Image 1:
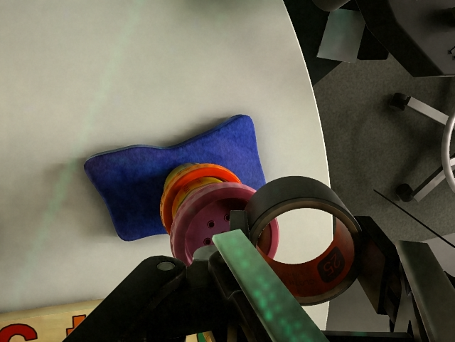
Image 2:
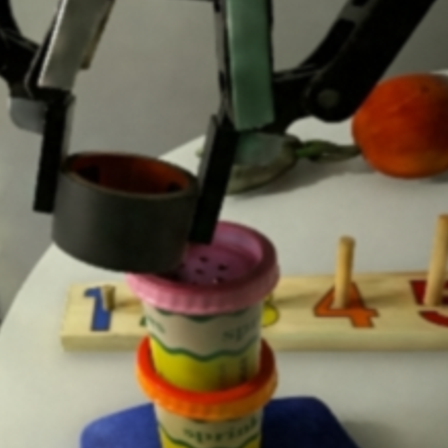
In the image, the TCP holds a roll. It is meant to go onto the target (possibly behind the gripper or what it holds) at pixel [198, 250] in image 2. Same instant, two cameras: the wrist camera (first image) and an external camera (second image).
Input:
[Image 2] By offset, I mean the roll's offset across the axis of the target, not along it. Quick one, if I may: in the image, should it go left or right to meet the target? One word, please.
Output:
right

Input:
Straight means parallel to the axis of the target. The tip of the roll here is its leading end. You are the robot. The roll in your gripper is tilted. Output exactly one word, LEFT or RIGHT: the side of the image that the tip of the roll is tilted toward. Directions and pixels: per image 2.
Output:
LEFT

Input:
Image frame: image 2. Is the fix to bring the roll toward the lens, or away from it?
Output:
Away from the lens, 7 mm.

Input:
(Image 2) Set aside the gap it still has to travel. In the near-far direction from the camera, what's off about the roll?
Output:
It's too near the camera.

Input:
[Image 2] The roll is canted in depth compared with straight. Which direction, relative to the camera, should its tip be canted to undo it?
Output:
Away from the camera
